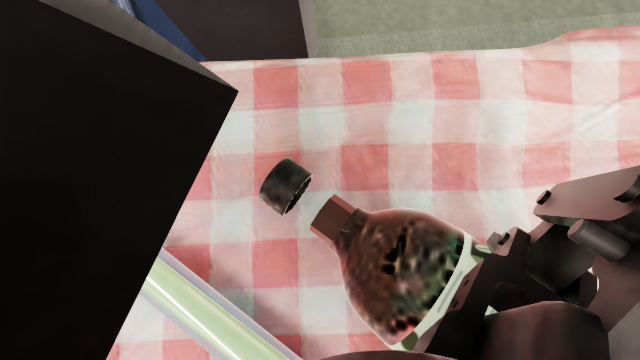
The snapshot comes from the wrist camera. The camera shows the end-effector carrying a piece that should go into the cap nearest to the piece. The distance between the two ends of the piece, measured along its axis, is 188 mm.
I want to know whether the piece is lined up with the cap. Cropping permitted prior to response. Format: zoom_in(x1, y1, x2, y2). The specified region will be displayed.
zoom_in(230, 120, 470, 360)
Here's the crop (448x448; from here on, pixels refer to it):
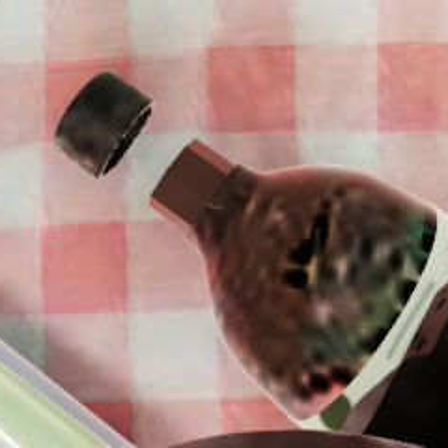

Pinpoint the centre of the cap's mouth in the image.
(127, 140)

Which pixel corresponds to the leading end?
(172, 171)

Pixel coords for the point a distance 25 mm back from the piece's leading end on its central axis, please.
(244, 223)

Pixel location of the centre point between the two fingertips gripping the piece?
(435, 347)

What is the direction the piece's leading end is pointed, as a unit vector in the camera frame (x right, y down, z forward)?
[-0.80, -0.56, 0.21]

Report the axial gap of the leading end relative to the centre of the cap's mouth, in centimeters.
1.6

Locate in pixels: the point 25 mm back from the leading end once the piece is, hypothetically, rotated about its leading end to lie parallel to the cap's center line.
(244, 222)

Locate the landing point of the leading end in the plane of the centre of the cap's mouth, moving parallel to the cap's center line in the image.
(127, 140)

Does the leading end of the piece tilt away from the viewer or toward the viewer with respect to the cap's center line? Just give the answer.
Away

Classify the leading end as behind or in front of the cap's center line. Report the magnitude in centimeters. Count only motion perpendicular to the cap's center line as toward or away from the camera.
Can't tell exactly from this view: probably between 0.8 cm in front and 1.0 cm behind. A closer look or another angle would help.

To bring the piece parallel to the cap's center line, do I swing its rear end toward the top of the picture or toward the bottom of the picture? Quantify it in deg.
1 degree up

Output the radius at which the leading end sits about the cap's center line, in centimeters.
0.2
